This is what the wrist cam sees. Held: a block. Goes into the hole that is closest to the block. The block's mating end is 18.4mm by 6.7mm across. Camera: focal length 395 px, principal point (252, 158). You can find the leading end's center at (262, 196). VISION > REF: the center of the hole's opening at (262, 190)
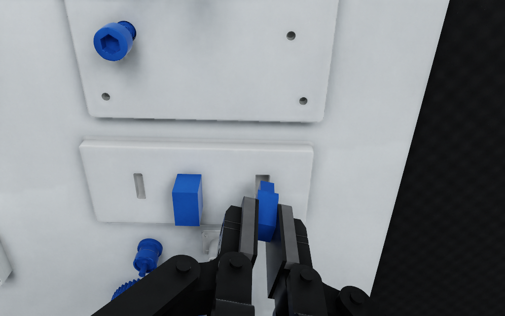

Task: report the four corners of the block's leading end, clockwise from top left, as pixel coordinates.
(260, 180), (274, 183), (264, 211), (251, 209)

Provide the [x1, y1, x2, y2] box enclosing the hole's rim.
[255, 175, 269, 204]

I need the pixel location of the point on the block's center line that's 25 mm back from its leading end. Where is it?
(262, 231)

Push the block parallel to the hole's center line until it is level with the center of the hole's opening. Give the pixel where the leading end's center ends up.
(262, 182)

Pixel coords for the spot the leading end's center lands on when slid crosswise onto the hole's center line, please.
(262, 204)

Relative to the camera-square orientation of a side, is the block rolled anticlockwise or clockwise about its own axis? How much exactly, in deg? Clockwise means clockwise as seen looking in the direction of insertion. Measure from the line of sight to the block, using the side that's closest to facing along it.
Clockwise, 14°

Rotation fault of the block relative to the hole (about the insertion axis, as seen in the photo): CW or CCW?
CW

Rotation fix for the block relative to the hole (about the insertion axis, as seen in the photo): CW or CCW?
CCW

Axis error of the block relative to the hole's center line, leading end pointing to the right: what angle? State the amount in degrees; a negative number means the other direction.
1

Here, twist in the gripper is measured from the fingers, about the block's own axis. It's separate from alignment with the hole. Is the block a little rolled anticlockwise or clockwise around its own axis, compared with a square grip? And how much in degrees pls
Anticlockwise, 1°

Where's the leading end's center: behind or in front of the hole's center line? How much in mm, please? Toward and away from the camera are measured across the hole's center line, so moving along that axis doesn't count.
In front, 5.0 mm

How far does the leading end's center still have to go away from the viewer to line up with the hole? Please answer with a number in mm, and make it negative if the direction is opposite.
5.0
